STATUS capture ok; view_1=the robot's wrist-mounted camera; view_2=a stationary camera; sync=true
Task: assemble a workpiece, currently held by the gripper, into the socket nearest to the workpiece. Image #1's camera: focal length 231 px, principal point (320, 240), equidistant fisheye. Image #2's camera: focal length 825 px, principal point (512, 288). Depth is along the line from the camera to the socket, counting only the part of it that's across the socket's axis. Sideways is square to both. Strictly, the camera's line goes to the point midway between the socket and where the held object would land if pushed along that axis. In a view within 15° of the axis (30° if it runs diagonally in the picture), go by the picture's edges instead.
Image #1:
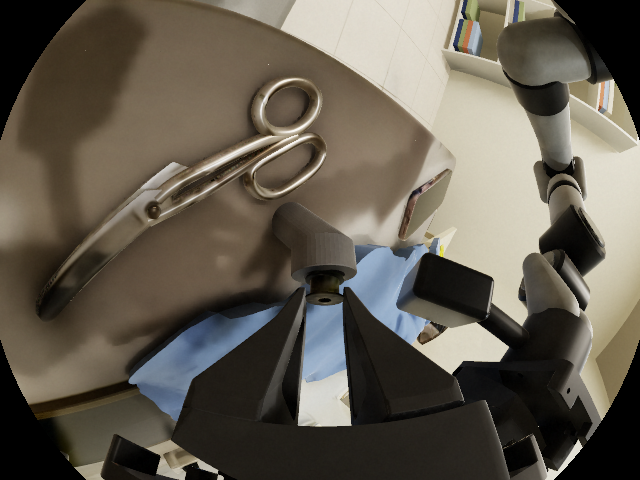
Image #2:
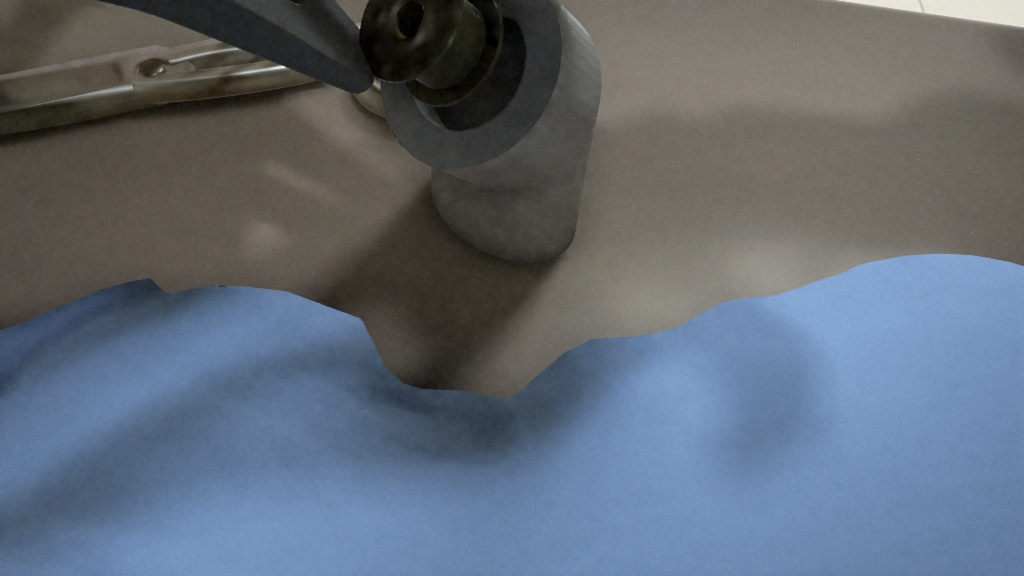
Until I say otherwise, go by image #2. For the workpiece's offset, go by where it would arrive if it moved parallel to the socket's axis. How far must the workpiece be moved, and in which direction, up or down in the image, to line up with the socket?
1.1 mm down

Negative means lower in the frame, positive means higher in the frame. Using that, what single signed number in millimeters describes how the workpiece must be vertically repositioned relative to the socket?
-1.1 mm

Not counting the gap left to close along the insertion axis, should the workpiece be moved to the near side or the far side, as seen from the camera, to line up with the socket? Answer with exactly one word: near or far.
near

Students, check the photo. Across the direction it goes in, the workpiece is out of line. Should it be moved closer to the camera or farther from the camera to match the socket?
Closer

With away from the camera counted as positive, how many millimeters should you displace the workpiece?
-2.3 mm

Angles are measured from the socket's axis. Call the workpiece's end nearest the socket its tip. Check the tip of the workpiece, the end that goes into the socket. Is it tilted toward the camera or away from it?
Toward the camera

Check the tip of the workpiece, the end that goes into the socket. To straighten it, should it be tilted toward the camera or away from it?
Away from it
